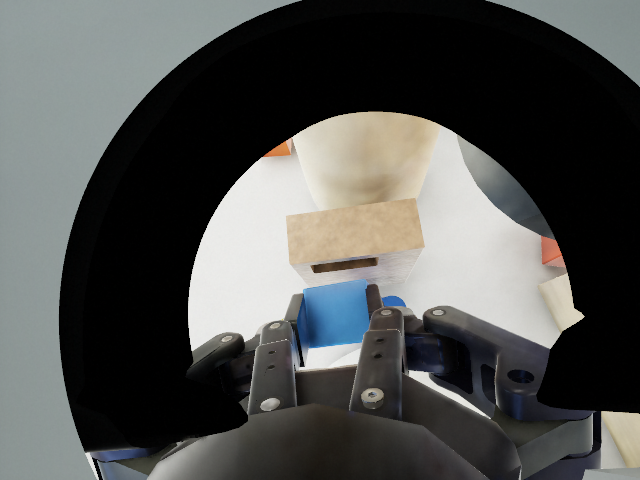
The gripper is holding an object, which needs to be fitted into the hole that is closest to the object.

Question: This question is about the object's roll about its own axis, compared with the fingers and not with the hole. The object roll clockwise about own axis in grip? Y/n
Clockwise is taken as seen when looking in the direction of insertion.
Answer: no

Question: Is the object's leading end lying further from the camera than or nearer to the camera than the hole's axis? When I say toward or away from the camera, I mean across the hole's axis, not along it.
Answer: nearer

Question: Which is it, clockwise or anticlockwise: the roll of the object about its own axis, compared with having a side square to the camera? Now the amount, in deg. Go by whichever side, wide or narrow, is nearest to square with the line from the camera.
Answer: anticlockwise, 12 degrees

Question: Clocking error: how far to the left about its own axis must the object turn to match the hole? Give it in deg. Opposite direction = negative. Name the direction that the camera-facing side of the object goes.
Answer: -9

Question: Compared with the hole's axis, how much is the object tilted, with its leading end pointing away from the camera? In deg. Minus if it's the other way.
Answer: -1

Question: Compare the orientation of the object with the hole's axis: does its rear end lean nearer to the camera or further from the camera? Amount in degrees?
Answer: further, 1 degree

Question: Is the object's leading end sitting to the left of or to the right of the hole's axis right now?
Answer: left

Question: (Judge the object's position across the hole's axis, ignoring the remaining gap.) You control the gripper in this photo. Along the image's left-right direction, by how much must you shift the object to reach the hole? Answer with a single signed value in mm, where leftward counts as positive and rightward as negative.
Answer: -6 mm

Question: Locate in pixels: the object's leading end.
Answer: (336, 285)

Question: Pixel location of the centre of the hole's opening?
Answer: (344, 265)

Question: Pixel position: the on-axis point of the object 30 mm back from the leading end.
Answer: (343, 344)

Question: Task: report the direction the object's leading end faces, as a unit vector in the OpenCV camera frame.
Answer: [-0.11, -0.95, 0.29]

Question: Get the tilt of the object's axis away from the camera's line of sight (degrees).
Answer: 81 degrees

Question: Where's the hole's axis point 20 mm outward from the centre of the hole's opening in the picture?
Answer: (349, 301)

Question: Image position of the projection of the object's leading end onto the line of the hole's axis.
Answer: (347, 286)

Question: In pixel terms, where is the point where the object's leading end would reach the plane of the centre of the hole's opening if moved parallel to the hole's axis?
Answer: (333, 263)
